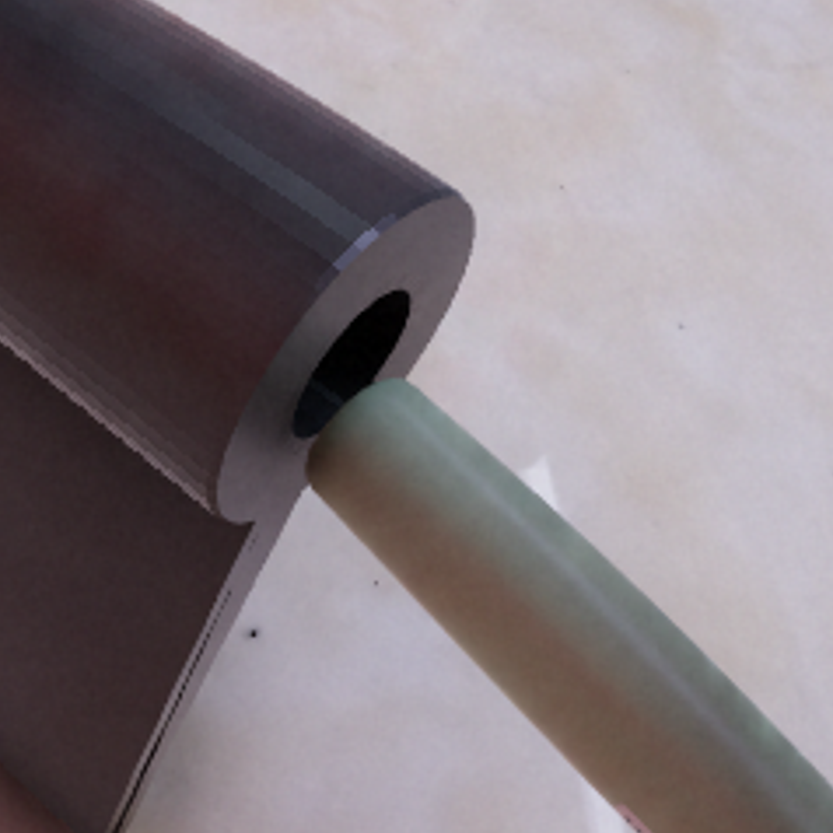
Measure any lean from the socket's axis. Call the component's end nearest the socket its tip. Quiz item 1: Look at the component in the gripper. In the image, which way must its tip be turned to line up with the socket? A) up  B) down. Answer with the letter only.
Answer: B
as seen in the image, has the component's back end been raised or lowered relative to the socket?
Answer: it's been lowered.
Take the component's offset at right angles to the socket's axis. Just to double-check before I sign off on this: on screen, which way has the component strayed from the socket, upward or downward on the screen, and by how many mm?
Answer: Downward, 3.3 mm
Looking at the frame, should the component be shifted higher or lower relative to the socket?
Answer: Higher
